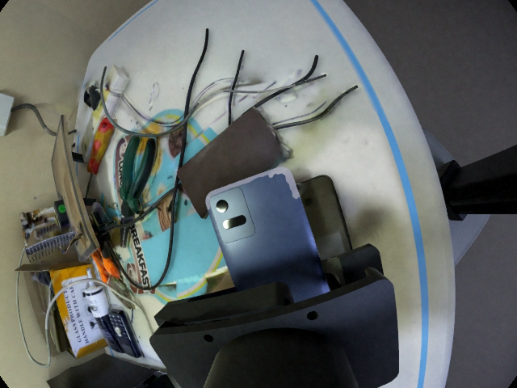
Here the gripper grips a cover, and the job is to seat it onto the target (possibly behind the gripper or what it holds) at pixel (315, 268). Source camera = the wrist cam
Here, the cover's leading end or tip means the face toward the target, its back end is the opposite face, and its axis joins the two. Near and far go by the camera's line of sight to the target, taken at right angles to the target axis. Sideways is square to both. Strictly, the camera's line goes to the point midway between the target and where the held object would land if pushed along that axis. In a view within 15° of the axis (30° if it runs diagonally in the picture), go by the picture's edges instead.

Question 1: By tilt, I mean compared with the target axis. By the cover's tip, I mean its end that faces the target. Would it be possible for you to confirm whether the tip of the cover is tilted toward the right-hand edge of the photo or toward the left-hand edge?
It is tilted toward the left-hand edge.
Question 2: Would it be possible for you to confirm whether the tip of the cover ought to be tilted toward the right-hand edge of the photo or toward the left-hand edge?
It ought to be tilted toward the right-hand edge.
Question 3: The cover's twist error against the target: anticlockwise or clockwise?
The twist error is anticlockwise.
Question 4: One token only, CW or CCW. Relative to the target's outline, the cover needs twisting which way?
CW
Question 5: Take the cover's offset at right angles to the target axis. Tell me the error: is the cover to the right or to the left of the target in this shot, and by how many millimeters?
To the left, 25.1 millimeters
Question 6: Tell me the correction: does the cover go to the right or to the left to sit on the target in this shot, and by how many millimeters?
To the right, 25.1 millimeters
